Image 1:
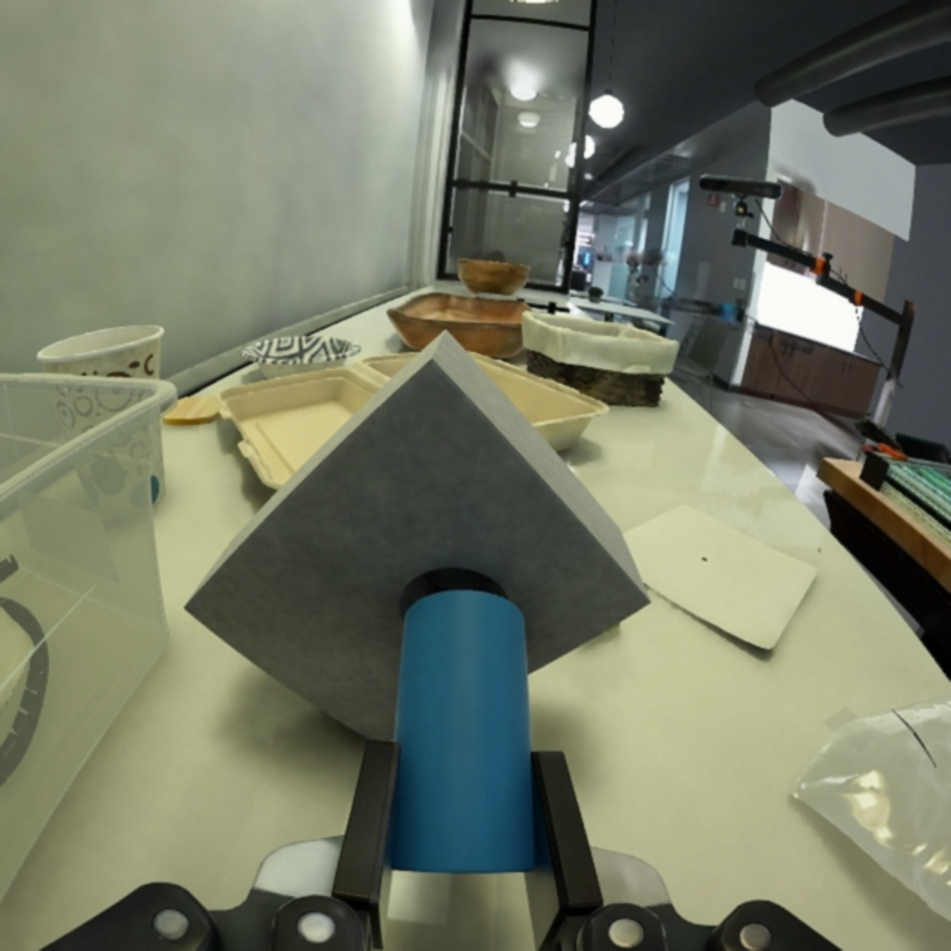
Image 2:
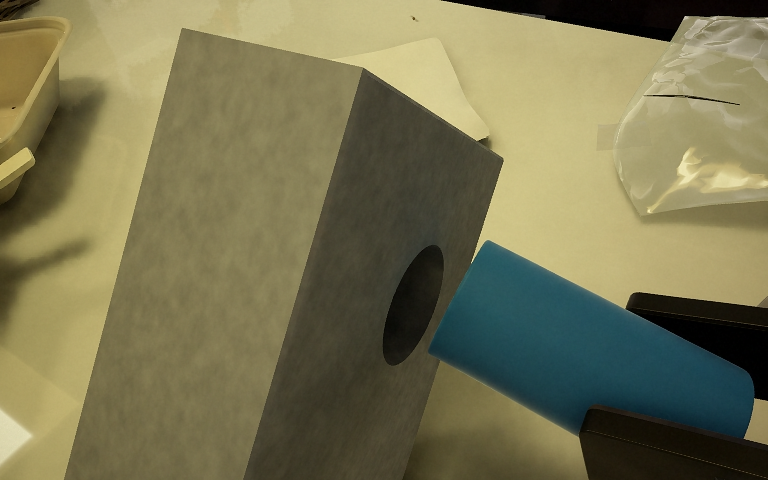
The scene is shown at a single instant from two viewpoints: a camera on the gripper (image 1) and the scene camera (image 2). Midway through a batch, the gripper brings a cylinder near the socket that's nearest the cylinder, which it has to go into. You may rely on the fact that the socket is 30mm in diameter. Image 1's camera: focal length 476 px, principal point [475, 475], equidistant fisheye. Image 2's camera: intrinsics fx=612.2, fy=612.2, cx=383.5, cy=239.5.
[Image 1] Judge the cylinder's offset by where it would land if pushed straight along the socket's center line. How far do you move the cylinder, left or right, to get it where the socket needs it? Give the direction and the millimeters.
2.6 mm left

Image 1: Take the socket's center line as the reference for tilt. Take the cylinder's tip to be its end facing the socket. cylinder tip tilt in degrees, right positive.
-2

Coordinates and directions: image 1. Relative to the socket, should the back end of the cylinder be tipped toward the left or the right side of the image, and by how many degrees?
Toward the left side, 2 degrees

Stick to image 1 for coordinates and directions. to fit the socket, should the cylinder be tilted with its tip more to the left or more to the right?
right

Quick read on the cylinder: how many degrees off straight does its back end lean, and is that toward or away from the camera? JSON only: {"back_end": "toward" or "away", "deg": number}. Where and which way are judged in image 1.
{"back_end": "away", "deg": 16}

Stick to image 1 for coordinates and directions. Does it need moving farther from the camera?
Yes.

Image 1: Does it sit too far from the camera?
No.

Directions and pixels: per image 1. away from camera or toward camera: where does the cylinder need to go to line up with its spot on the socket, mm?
away from camera, 5.9 mm
